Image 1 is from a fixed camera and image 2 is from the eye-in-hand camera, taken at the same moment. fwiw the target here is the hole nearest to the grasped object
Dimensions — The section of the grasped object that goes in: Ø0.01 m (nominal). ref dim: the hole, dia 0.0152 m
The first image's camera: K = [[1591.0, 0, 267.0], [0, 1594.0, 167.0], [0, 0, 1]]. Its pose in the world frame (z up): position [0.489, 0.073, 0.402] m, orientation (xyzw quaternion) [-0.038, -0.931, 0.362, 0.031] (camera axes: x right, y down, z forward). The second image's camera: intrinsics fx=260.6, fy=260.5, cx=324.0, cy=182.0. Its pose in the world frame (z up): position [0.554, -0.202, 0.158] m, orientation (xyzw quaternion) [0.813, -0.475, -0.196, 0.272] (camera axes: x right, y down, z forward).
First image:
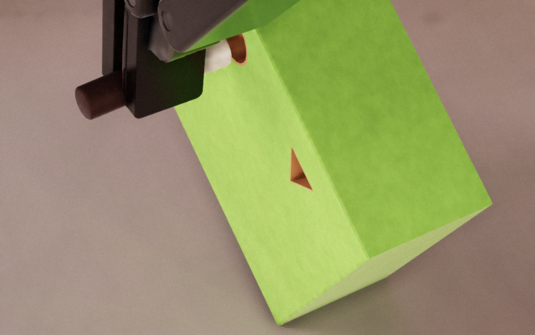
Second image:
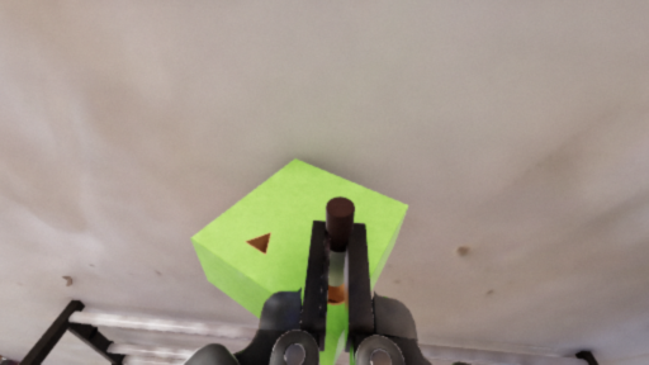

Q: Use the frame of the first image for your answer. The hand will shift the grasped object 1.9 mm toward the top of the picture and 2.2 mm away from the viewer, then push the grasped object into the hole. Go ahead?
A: Not yet. That move goes the wrong way. Shift the grasped object 1.9 mm toward the top of the picture and 2.2 mm toward the viewer. Then push it straight in.
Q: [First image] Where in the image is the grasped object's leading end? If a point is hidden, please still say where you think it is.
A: x=223, y=48
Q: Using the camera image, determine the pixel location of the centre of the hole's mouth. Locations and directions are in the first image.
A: x=232, y=37
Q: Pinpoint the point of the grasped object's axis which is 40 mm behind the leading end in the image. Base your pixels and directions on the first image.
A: x=96, y=96
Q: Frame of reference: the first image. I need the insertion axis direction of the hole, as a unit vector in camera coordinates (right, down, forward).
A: [0.86, -0.35, 0.36]
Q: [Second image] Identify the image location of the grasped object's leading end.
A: x=334, y=276
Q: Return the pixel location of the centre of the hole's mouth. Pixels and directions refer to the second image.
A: x=333, y=286
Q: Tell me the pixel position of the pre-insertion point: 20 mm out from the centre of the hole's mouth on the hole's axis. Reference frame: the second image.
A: x=337, y=259
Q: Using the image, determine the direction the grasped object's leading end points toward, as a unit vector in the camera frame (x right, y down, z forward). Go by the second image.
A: [-0.04, 0.77, 0.64]
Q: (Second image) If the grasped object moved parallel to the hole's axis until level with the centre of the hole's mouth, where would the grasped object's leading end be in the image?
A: x=334, y=280
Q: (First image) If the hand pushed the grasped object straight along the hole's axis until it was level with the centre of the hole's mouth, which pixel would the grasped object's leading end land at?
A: x=232, y=44
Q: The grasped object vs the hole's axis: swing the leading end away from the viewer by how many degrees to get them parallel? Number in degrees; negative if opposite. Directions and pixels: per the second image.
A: -1
